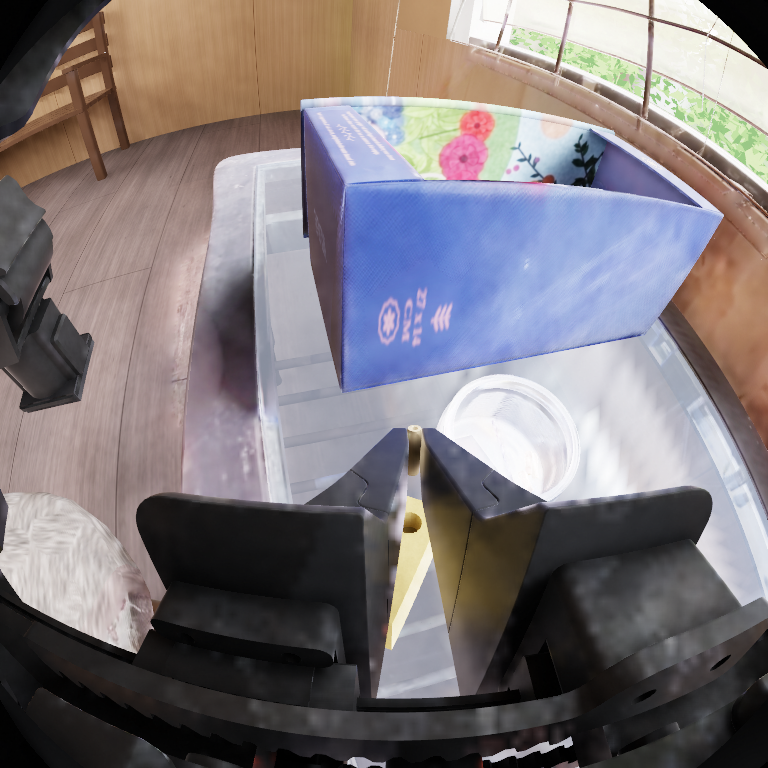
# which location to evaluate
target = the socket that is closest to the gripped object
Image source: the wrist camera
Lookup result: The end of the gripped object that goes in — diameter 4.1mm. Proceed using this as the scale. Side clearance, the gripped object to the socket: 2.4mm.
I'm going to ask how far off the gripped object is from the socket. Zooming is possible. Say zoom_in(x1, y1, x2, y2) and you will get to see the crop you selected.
zoom_in(330, 360, 520, 550)
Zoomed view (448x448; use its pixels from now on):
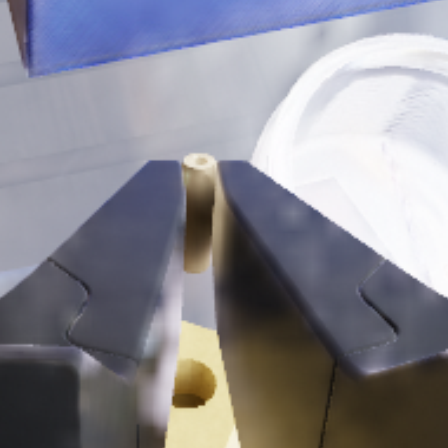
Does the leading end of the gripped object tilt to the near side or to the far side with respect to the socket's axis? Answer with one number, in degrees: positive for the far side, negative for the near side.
-12
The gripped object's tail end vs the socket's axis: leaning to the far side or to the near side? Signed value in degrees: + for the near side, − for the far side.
-12
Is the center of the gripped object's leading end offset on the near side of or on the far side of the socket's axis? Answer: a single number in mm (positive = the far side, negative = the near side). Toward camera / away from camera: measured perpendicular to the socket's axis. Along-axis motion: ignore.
0.6
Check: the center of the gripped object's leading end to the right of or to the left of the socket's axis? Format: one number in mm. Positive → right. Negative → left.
0.2
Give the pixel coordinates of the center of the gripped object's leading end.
(194, 265)
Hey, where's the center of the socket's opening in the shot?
(186, 383)
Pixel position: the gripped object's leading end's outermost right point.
(210, 266)
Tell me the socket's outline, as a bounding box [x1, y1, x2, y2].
[155, 359, 216, 408]
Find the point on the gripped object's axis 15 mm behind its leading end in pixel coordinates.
(199, 164)
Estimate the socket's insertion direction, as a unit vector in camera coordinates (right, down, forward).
[0.01, 0.82, 0.57]
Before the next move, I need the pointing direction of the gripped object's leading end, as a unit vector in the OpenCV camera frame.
[0.00, 0.92, 0.39]
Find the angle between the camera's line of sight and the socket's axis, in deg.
35°
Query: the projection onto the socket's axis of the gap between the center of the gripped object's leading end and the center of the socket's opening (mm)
25.9 mm
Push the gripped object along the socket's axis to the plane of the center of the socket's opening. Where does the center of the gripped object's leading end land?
(187, 380)
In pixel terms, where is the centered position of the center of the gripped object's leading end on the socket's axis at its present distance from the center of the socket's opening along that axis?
(192, 269)
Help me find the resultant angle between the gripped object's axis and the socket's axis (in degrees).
12°
